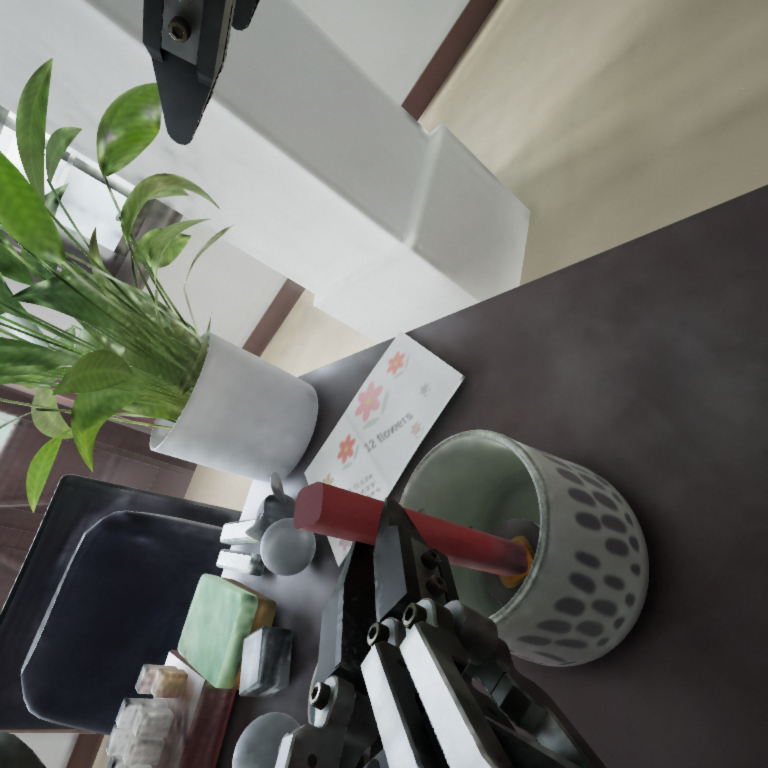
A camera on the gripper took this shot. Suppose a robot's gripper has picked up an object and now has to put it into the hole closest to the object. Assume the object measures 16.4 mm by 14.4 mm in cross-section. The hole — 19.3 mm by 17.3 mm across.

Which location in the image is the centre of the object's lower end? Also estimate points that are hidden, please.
[512, 559]
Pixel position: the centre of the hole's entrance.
[514, 561]
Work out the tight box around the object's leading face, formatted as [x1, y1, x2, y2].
[497, 543, 528, 576]
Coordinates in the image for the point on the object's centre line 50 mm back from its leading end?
[445, 541]
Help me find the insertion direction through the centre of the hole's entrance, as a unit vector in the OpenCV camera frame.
[0.75, 0.40, 0.52]
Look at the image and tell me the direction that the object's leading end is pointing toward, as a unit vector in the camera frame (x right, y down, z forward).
[0.73, 0.37, 0.57]
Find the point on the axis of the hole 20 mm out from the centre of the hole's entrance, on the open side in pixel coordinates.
[490, 553]
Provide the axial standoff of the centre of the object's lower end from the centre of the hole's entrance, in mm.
9.9 mm
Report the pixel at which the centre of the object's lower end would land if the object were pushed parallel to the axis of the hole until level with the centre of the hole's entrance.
[524, 563]
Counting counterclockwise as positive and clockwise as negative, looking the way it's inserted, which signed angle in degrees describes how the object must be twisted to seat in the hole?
20.3°
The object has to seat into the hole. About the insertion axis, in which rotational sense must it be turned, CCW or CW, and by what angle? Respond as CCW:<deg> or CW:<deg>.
CCW:20.3
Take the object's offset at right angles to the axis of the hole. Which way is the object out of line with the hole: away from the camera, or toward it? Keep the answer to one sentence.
It is out of line toward the camera.
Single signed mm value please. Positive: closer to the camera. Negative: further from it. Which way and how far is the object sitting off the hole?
5.8
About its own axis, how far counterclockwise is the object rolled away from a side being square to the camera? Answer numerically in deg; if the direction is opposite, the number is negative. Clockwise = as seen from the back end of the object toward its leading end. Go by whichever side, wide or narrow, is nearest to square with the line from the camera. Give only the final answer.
19.9
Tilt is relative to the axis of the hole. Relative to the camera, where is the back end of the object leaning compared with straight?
Toward the camera
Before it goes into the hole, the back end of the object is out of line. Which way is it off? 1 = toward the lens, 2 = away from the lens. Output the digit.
1
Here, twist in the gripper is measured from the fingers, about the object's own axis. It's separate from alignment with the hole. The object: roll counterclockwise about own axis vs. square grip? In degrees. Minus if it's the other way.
-31.4
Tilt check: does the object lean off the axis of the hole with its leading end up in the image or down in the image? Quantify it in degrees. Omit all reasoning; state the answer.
Up, 1.8°
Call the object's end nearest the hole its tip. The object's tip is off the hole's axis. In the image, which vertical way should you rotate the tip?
Down
